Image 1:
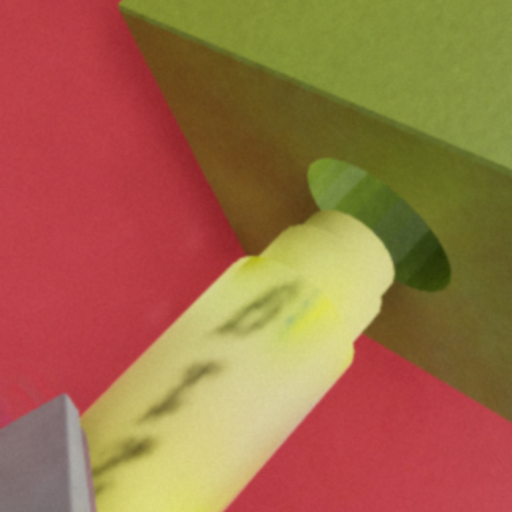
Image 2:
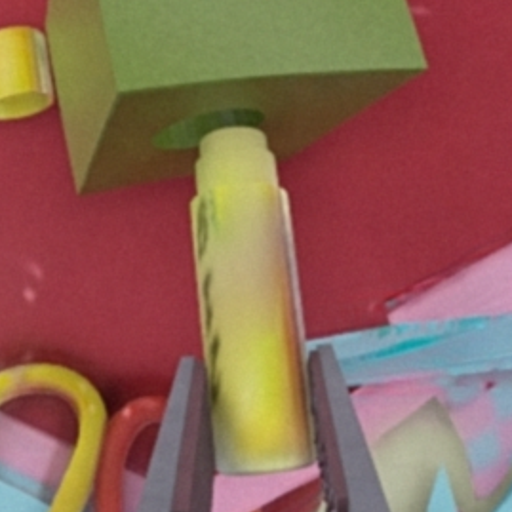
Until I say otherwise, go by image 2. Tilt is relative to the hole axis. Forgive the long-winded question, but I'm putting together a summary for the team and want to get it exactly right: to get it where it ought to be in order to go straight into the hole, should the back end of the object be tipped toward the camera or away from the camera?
Away
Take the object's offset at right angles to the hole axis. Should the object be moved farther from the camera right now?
No
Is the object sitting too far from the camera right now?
Yes
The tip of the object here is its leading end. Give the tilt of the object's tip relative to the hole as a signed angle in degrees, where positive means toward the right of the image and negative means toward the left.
+7°
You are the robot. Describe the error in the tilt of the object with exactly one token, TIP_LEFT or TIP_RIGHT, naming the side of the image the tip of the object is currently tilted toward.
TIP_RIGHT
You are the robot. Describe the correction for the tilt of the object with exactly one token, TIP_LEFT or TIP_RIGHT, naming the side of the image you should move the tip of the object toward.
TIP_LEFT
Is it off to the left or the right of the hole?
right
